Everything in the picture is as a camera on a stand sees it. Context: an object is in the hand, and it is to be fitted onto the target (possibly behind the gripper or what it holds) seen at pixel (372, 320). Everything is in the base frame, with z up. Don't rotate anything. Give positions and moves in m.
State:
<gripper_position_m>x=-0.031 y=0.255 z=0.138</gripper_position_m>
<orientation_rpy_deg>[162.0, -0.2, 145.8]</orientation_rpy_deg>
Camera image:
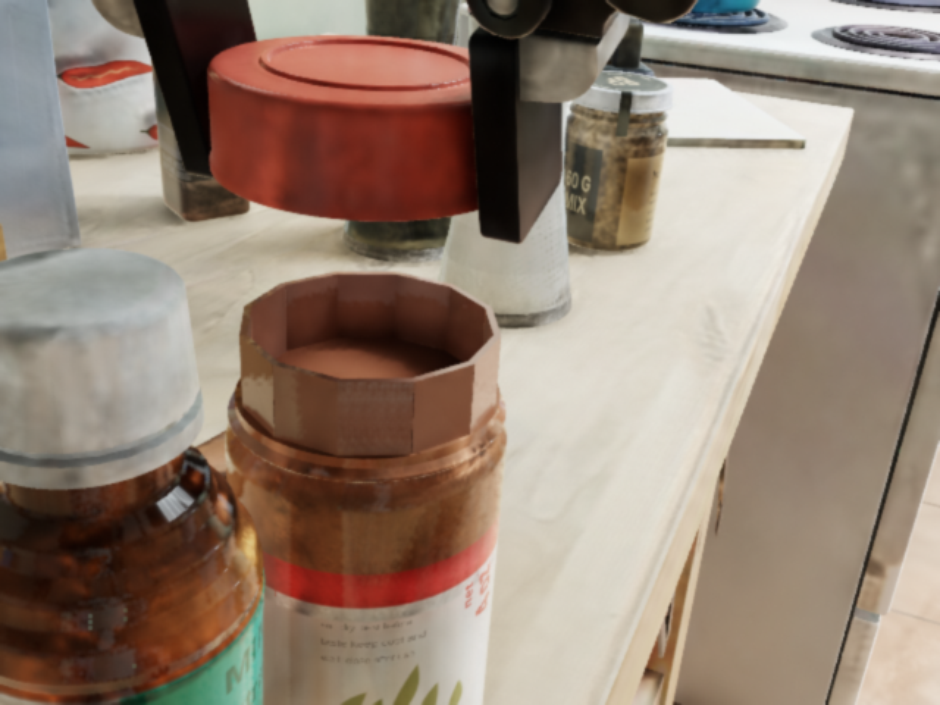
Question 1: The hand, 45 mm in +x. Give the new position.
x=0.014 y=0.255 z=0.138
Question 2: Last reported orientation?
[162.0, -0.2, 145.8]
